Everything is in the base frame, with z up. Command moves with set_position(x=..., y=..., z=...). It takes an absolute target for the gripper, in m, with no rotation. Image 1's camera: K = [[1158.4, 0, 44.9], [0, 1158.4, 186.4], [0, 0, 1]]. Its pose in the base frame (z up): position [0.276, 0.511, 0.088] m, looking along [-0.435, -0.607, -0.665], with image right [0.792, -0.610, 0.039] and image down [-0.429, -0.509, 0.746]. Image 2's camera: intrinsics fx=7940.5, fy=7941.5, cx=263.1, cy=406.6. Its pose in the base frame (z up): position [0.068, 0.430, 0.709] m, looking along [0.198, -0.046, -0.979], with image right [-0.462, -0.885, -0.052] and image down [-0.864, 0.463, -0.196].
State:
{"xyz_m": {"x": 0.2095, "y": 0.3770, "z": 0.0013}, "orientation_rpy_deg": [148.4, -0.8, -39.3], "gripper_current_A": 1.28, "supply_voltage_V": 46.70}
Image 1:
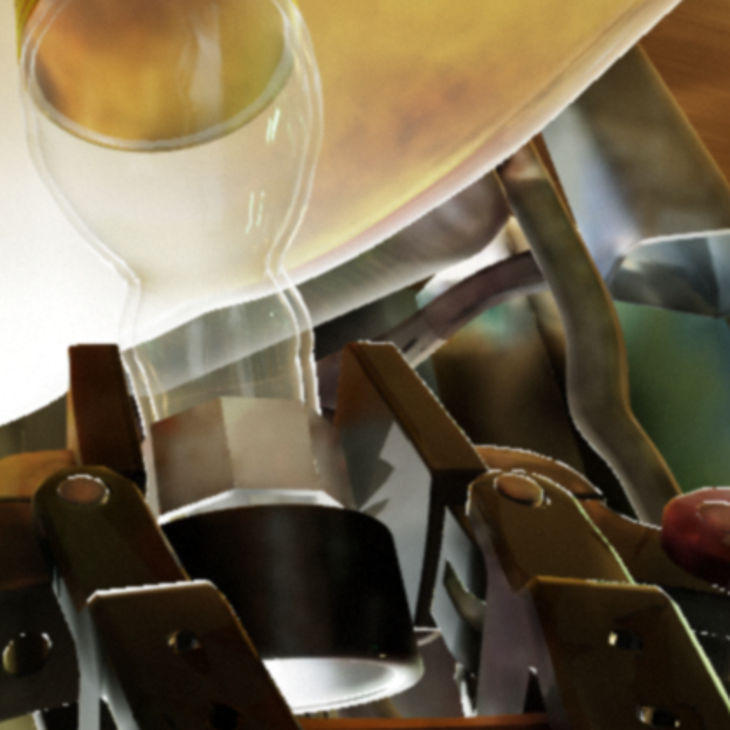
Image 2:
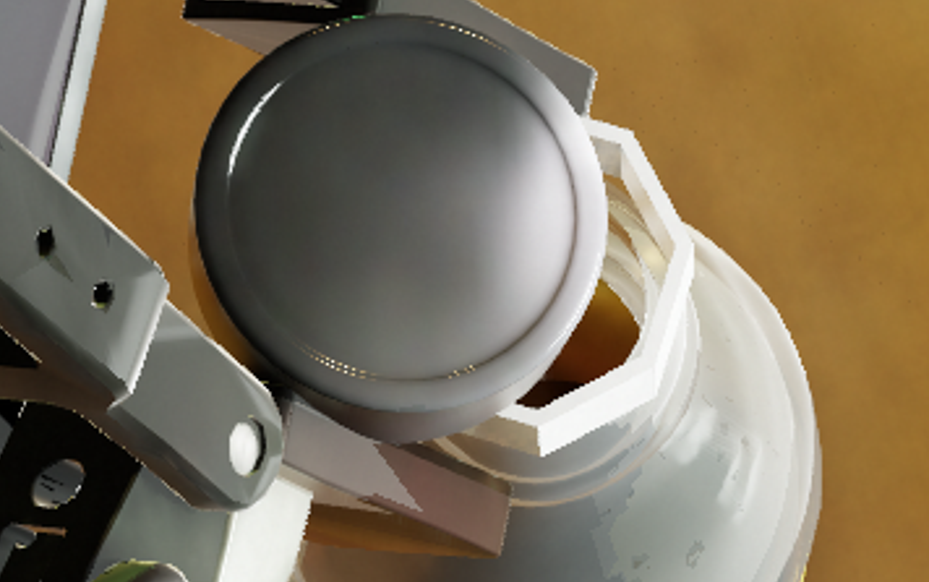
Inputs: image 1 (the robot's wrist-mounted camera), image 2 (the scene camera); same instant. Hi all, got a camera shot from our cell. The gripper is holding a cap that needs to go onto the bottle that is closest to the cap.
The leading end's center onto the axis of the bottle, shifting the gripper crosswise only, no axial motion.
set_position(x=0.2044, y=0.3663, z=0.0013)

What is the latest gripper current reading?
1.28 A

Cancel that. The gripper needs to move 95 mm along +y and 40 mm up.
set_position(x=0.2095, y=0.4720, z=0.0413)
